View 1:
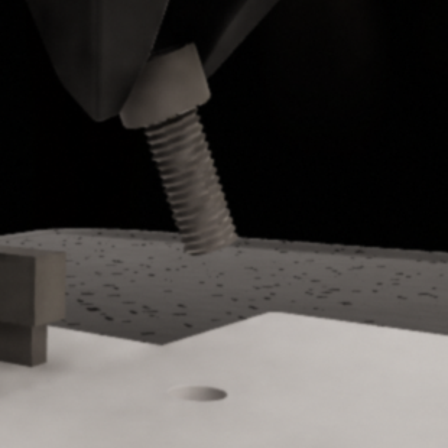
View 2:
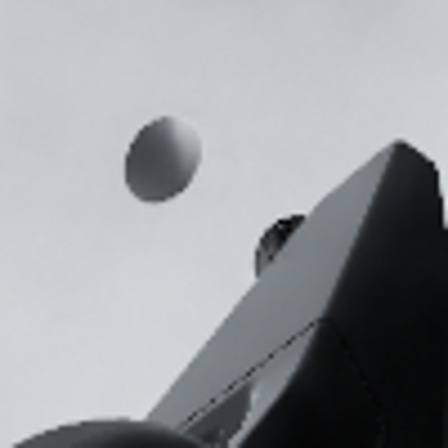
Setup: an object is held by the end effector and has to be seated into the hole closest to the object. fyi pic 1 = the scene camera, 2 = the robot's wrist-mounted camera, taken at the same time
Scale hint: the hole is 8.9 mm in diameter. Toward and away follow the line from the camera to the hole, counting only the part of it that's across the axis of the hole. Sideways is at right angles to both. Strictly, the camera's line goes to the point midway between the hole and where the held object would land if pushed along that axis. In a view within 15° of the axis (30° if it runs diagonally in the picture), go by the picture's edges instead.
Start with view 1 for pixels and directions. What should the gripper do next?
Tilt the object's rear end 20.5 degrees right and 10.4 degrees away from the camera, pivoting on its leading end. Shift the object 0.09 cm left and 0.13 cm away from the camera. Then push it straight in.
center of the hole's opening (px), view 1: (197, 392)
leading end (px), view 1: (211, 244)
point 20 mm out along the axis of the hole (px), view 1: (204, 264)
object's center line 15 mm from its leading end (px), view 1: (179, 148)
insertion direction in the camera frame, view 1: [-0.03, 0.98, 0.21]
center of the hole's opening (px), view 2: (164, 160)
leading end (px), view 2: (293, 259)
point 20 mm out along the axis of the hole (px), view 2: (282, 232)
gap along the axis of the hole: 2.31 cm
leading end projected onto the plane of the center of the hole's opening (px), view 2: (155, 173)
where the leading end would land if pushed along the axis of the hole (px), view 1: (203, 394)
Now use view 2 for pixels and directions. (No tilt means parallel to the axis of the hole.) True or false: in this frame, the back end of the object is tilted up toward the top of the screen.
True
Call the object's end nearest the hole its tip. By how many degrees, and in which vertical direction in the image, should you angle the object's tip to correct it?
4.4° up
